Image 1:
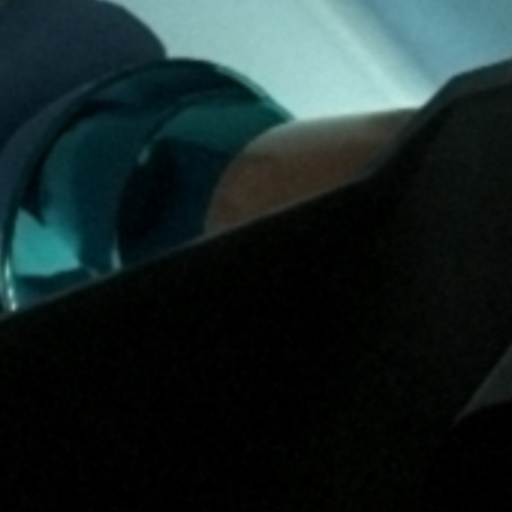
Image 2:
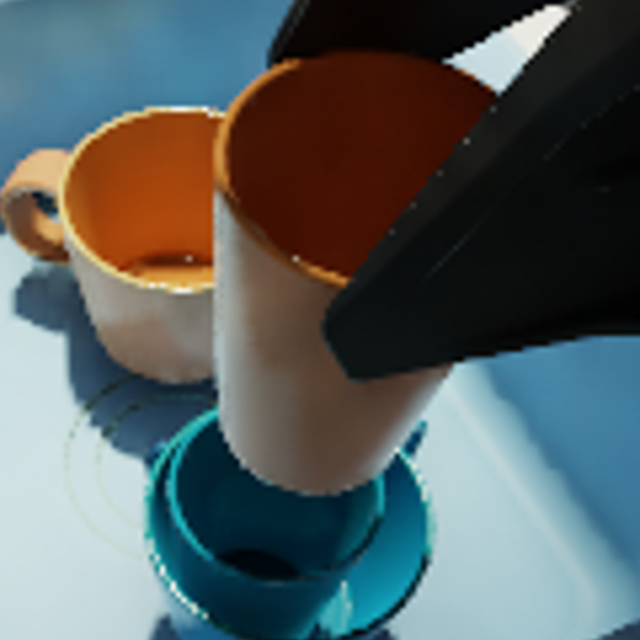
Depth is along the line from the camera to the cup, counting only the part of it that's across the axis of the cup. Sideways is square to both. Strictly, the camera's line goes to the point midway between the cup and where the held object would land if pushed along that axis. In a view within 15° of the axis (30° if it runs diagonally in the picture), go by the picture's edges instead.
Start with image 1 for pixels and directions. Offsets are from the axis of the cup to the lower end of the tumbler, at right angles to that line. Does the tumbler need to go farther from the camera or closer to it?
Farther from the camera, by 3.5 mm.

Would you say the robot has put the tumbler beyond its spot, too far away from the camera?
No

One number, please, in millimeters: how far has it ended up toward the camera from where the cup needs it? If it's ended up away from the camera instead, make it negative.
+3.5 mm
